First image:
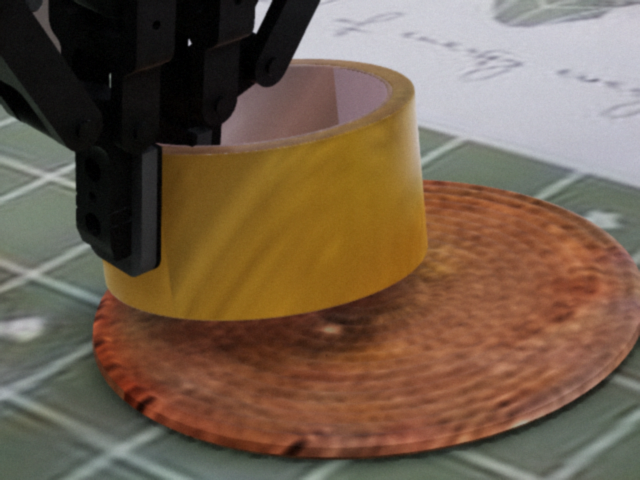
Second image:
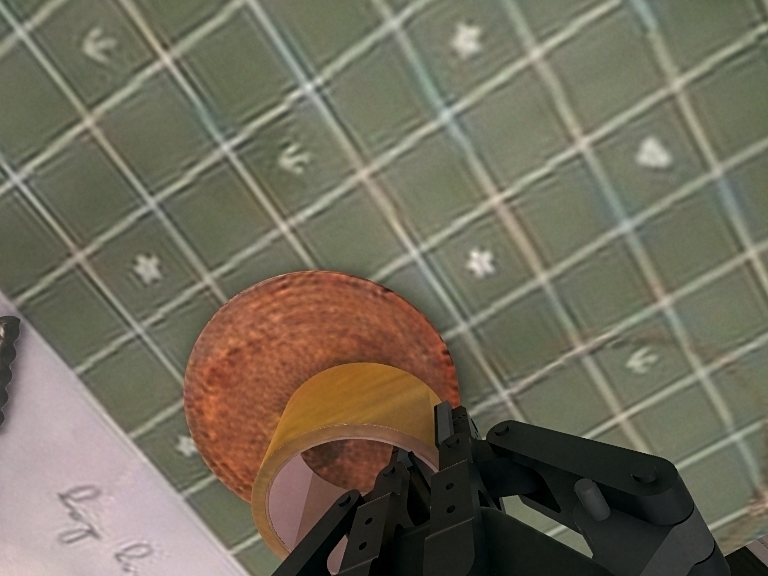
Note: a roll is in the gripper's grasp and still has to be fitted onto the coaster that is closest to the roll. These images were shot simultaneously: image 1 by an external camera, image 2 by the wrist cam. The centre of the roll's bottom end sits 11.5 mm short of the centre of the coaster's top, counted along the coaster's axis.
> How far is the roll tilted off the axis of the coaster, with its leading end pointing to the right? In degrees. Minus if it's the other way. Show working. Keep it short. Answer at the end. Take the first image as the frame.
Leading end at (266, 259)
30 mm back along its center line: (255, 157)
If it were straight, that would be at (256, 162)
The difference has a component of 1.1 px to the left
At about 3.63 px/mm, that's 1.1 / 3.63 = 0.3 mm
Its back end leans asin(0.3 / 30) = 1° that way, so its leading end points to the right
=> 1
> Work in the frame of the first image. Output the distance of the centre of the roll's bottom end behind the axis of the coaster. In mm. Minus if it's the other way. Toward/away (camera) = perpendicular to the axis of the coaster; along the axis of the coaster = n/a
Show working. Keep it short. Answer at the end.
The first image: leading end at (266, 259), coaster at (365, 293)
The second image: leading end at (365, 437), coaster at (321, 409)
Let g be the gap along the axis, d the offset away from the first image's camera, and s the offset to the right in the first image
s ≈ -27.0 mm
In the first image it looks 11.9 mm out along the axis: 0.88 g + 0.47 d + 0.01 s = 11.9
In the second image it looks 7.1 mm out along the axis: 0.52 g + 0.85 d + 0.1 s = 7.1
Solving: g = 11.4 mm, d = 4.6 mm
=> 4.6
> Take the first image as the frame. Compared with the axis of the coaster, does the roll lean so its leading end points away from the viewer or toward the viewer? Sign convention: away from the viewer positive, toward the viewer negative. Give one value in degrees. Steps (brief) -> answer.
If it were straight, the roll would be seen about 63° from end-on
It's seen about 70° from end-on
Its back end leans 70 - 63 = 7° away from the viewer, so its leading end points toward the viewer
=> -7
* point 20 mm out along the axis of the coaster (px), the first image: (360, 230)
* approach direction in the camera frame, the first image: [0.08, 0.89, 0.45]
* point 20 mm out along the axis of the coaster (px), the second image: (314, 429)
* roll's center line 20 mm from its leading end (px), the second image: (363, 465)
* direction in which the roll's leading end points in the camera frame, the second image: [0.02, -0.32, 0.95]
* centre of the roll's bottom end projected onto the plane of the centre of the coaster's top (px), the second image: (366, 425)
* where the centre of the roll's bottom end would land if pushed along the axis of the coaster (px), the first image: (270, 294)
